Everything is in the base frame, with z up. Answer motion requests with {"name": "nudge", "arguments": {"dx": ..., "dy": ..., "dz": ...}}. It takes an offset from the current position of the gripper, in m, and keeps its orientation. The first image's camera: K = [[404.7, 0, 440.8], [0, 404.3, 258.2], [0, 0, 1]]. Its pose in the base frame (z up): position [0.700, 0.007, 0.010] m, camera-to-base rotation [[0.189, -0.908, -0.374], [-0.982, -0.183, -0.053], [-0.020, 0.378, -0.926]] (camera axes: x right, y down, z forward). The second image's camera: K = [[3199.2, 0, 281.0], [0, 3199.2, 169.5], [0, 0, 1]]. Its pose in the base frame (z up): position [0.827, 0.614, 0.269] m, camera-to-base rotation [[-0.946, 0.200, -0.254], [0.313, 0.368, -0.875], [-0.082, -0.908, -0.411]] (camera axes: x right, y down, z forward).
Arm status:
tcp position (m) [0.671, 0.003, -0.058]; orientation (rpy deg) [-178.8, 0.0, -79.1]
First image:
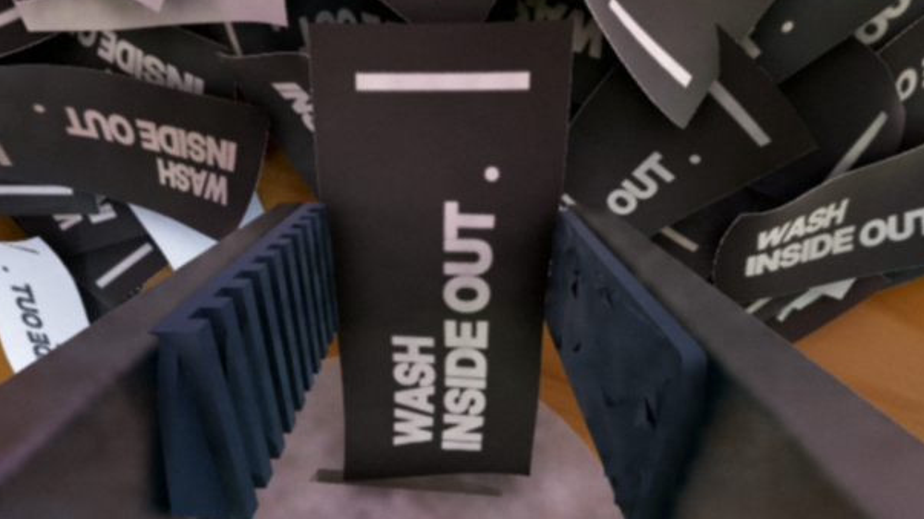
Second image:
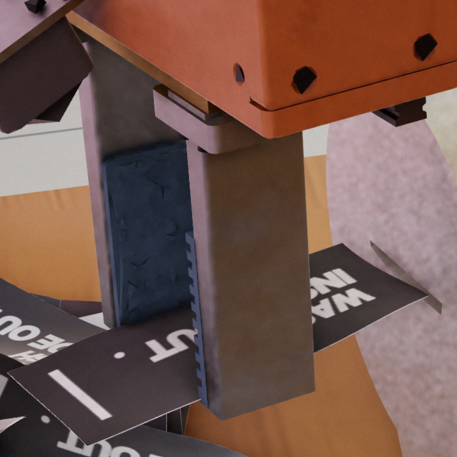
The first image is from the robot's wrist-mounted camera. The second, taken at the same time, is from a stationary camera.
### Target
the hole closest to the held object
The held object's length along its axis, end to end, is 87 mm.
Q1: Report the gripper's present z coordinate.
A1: -0.058 m
